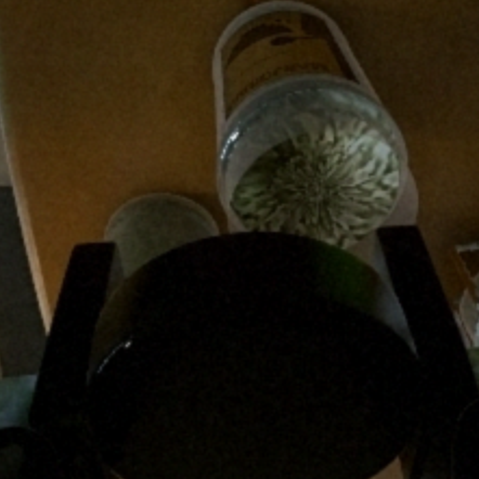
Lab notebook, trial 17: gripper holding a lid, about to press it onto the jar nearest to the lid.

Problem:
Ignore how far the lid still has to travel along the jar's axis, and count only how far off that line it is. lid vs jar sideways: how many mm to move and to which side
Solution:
16.4 mm, right
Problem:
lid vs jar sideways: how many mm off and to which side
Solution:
16.4 mm, left
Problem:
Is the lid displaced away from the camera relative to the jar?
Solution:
No
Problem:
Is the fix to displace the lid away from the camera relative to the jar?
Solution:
Yes
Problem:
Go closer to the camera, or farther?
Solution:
Farther.
